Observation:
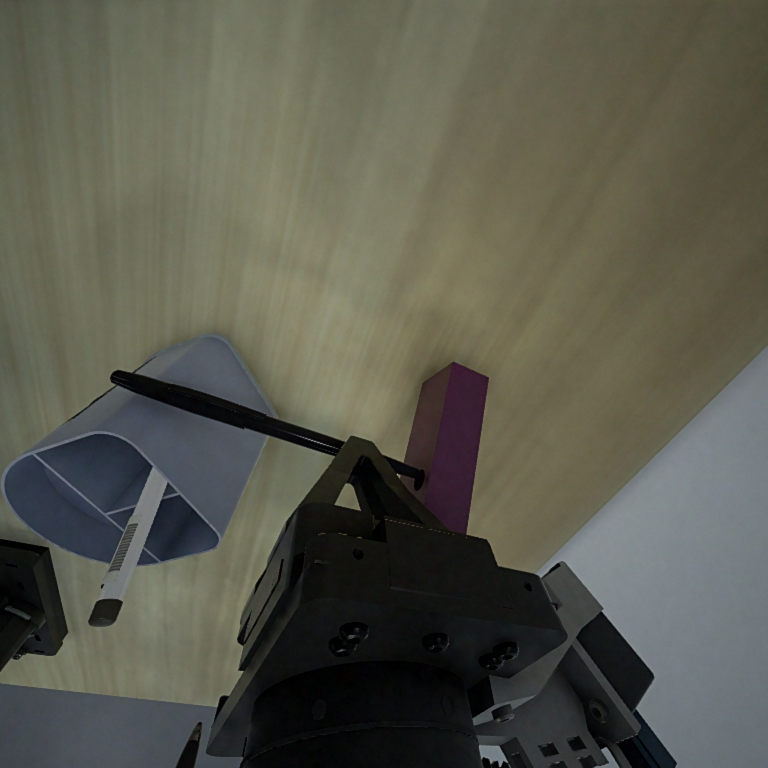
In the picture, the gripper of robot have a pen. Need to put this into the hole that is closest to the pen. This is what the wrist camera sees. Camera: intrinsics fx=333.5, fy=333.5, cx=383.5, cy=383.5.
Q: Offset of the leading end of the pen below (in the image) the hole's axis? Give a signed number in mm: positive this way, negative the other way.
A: -3
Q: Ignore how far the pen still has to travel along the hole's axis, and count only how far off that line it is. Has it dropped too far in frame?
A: No
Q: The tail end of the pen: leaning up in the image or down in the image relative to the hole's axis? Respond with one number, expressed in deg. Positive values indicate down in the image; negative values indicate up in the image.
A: 1
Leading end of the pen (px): (419, 474)
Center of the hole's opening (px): (419, 480)
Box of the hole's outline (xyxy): [414, 469, 424, 490]
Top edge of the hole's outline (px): (422, 469)
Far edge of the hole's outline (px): (415, 478)
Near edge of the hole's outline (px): (423, 481)
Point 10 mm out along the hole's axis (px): (402, 474)
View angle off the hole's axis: 66 degrees
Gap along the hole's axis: 2 mm
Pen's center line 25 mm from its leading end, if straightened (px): (377, 459)
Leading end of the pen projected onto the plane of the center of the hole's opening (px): (421, 475)
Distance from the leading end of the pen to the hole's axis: 3 mm
